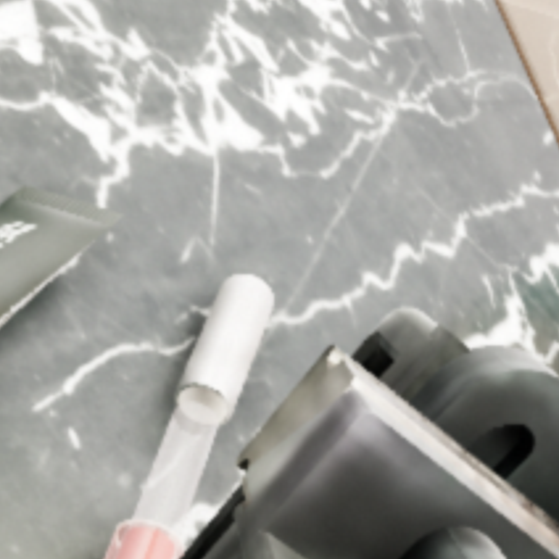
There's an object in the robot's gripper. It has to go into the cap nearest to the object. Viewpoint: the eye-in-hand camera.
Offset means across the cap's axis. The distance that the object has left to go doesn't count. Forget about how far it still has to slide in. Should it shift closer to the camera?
No

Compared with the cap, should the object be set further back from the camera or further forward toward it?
Further back

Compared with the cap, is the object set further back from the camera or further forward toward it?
Further forward

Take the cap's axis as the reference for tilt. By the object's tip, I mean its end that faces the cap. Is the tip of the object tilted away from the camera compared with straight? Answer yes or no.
yes

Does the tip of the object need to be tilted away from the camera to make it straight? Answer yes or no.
no
